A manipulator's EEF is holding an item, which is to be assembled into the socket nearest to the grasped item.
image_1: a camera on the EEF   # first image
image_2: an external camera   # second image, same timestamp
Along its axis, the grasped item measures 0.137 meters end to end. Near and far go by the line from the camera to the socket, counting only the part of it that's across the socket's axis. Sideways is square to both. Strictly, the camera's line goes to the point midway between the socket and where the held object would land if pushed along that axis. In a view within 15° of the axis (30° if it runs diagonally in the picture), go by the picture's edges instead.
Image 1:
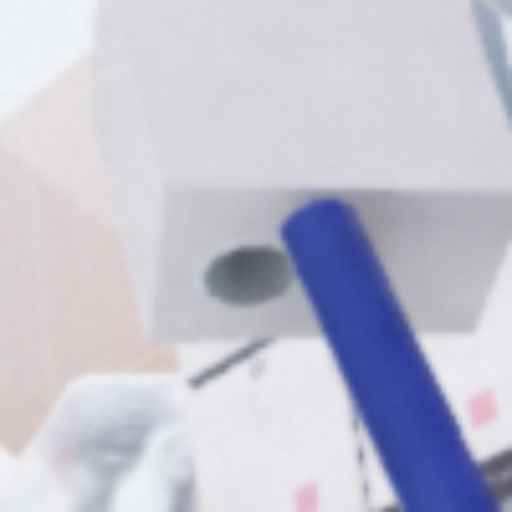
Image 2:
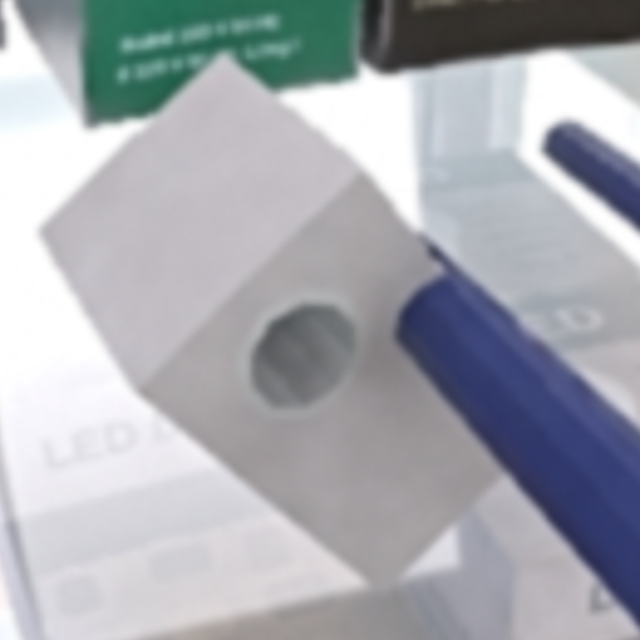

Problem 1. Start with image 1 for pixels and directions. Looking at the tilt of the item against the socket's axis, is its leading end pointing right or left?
Left
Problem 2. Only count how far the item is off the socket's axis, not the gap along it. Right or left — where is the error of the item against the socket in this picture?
Right
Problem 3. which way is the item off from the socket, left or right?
right
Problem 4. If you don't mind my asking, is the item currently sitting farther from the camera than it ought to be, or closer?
closer
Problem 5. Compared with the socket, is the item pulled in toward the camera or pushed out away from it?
Pulled in
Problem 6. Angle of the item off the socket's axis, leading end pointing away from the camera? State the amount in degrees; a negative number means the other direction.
-6
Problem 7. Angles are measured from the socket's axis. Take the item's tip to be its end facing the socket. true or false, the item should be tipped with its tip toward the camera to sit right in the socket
false
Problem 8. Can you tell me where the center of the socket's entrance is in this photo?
(250, 276)
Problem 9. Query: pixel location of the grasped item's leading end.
(317, 225)
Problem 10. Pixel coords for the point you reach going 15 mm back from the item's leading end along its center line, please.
(377, 354)
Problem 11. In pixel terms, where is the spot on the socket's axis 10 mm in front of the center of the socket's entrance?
(272, 357)
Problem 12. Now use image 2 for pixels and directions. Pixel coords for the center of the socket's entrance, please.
(303, 356)
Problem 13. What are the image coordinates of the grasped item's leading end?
(436, 314)
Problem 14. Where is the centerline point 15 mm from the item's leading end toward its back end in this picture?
(539, 429)
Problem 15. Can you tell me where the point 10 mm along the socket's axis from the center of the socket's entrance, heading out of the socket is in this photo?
(359, 418)
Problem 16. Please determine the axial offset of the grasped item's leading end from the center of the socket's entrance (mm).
2.0
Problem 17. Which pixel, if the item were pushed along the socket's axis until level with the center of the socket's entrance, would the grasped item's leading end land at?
(424, 304)
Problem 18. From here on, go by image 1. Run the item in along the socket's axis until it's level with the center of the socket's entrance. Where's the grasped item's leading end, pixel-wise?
(312, 209)
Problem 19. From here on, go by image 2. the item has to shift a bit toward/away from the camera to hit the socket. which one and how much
toward, 5.3 mm
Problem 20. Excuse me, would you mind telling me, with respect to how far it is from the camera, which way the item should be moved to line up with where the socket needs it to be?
Nearer the camera
